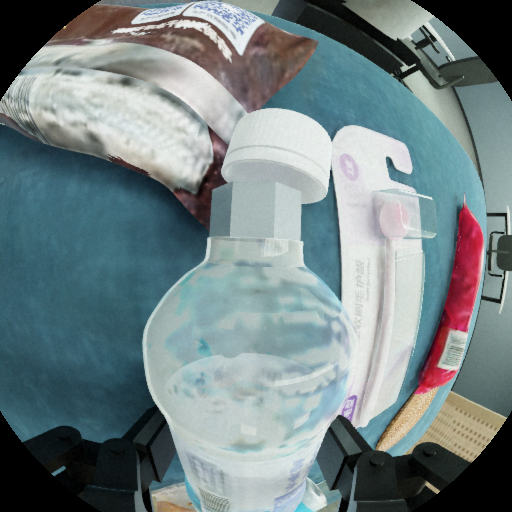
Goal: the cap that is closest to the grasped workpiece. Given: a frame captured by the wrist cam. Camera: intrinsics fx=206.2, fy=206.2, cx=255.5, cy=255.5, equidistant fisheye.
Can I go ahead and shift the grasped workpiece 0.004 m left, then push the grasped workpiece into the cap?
No. That move goes the wrong way. Tilt the grasped workpiece's tail end 10.1° left and 2.4° closer to the camera, pivoting on its leading end. Shift the grasped workpiece 0.004 m right. Then guide it straight in.
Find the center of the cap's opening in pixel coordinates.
(273, 185)
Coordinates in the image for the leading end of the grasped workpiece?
(257, 194)
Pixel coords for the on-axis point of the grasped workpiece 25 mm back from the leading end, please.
(253, 284)
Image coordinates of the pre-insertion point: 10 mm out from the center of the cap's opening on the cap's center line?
(266, 219)
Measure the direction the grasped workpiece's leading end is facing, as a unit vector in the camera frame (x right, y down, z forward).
[0.04, -1.00, -0.03]
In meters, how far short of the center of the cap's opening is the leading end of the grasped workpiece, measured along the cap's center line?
0.004 m
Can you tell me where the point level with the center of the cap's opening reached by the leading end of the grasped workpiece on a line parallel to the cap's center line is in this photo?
(260, 182)
